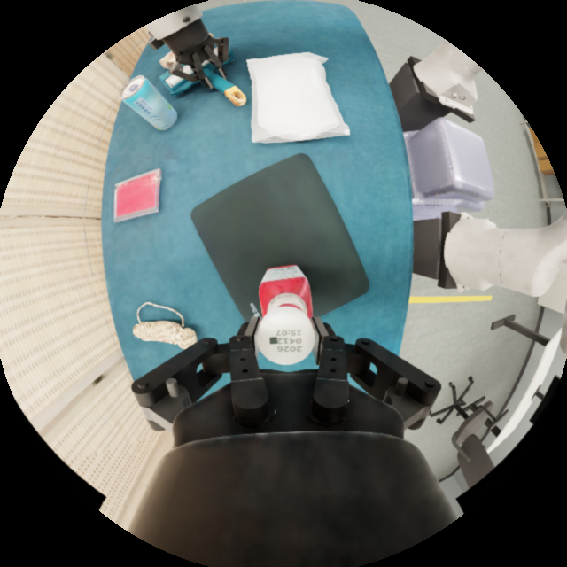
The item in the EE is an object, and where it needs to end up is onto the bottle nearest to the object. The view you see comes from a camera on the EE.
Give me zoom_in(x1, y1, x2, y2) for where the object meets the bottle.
zoom_in(230, 290, 330, 390)
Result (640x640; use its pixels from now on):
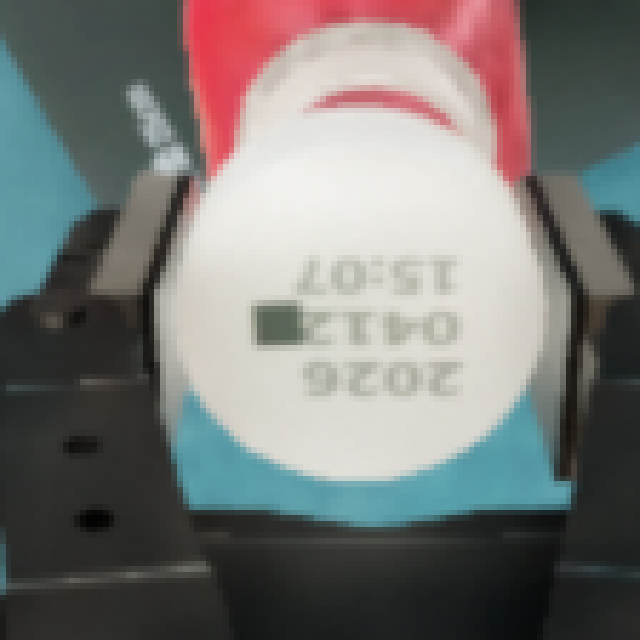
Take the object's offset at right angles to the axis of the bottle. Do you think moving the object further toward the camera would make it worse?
Yes
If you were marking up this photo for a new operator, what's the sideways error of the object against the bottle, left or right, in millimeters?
Left, 2 mm
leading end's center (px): [357, 270]
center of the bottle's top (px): [370, 186]
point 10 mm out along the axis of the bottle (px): [372, 213]
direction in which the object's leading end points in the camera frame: [-0.01, -0.11, 0.99]
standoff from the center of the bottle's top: 34 mm
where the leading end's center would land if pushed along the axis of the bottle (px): [352, 167]
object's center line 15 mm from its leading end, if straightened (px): [360, 329]
